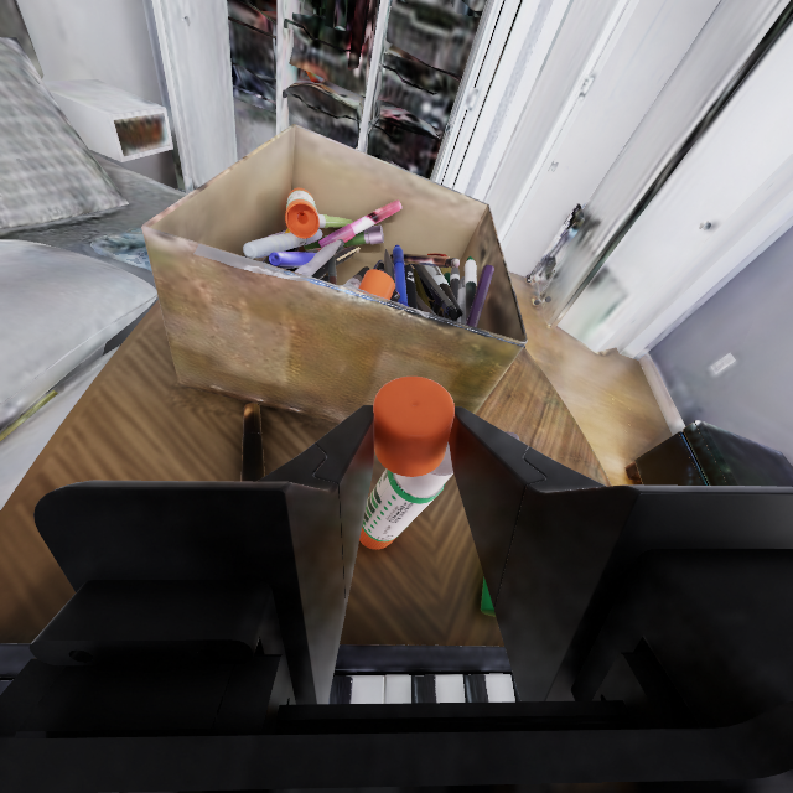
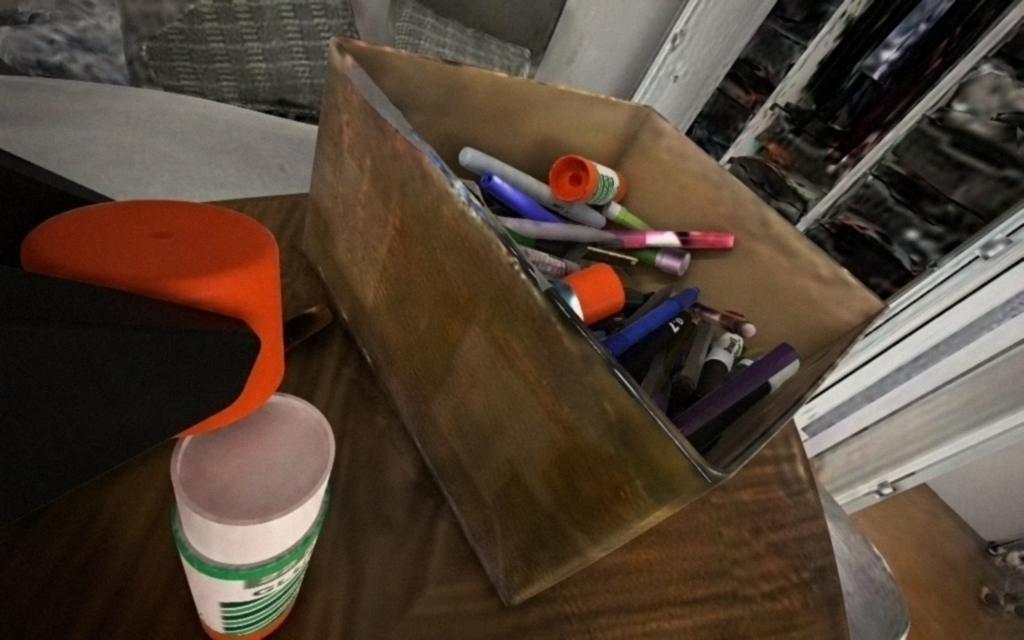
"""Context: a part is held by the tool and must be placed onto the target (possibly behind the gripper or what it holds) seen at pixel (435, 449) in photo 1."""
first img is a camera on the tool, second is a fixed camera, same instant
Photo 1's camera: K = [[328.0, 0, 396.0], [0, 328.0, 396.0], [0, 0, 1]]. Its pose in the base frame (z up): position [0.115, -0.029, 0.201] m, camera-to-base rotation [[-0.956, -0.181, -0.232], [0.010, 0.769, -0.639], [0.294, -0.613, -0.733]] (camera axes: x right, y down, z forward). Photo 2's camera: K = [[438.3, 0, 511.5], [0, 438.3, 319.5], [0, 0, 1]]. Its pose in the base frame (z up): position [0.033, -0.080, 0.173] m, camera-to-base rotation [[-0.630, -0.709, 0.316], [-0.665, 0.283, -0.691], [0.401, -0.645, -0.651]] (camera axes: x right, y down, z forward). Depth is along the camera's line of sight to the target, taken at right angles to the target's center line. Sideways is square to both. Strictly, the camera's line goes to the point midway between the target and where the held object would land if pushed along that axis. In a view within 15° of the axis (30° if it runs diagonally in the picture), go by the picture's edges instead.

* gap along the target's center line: 7.3 mm
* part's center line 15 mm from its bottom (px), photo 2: (174, 291)
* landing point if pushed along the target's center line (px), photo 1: (403, 454)
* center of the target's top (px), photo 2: (259, 451)
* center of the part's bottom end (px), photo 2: (189, 374)
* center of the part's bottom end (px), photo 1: (409, 444)
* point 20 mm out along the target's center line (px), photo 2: (263, 383)

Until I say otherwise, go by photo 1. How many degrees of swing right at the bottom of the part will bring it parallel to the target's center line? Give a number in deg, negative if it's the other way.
-14

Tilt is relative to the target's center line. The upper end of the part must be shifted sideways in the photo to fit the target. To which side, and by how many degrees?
Right, 14°

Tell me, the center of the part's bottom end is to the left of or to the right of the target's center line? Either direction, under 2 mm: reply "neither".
left

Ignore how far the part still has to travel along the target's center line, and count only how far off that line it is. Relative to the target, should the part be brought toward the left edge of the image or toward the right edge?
It should be brought toward the right edge.
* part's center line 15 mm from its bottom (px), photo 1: (412, 419)
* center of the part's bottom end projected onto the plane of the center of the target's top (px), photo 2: (193, 399)

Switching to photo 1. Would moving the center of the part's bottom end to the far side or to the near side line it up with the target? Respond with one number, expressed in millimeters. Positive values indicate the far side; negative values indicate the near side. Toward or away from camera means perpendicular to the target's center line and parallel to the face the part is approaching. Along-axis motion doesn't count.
11.2

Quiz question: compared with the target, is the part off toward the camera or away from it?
Toward it
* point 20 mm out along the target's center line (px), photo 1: (457, 420)
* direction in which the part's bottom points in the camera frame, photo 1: [-0.03, 0.67, 0.75]
